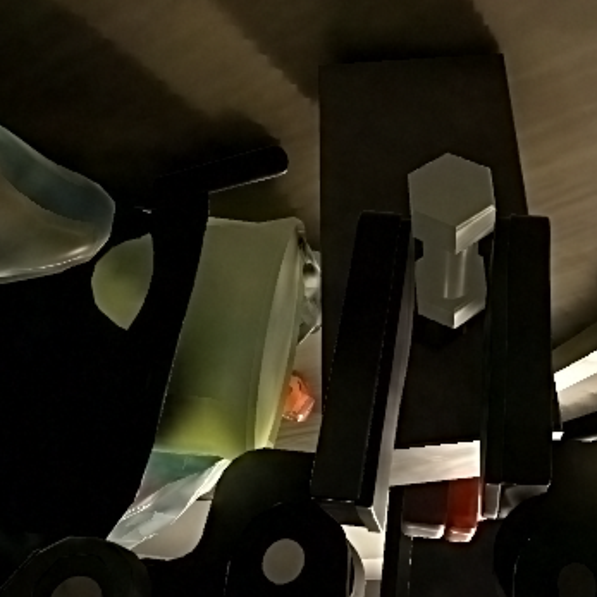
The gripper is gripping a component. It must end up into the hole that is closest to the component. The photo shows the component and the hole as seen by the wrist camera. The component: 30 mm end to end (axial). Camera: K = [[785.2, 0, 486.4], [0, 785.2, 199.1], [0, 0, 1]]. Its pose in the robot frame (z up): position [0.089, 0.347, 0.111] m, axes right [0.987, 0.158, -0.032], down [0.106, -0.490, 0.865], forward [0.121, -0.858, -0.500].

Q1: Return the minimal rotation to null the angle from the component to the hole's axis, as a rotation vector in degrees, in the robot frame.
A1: [2, 0, 0]
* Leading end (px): [450, 294]
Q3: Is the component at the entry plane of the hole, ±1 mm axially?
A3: No
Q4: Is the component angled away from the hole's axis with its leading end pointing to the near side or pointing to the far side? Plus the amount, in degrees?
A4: 2° to the near side
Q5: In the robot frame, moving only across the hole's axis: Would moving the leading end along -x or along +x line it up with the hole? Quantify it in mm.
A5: 3.1 mm -x
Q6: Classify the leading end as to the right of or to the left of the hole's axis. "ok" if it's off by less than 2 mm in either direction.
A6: Right
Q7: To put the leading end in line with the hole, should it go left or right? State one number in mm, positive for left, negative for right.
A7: +2.8
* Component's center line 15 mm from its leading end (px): [450, 247]
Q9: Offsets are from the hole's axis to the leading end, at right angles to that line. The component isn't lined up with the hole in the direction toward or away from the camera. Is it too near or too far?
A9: Too near
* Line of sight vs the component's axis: 25°
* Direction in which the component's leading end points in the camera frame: [-0.04, 0.54, 0.84]
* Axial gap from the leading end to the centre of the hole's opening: 17.5 mm
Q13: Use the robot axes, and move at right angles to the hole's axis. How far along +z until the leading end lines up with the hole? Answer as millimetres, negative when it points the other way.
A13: -3.1
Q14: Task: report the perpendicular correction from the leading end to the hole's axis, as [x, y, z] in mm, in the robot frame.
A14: [-3.1, -0.4, -3.1]
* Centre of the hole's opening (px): [433, 316]
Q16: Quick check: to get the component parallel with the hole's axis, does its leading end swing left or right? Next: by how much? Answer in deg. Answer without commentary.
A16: 1° right
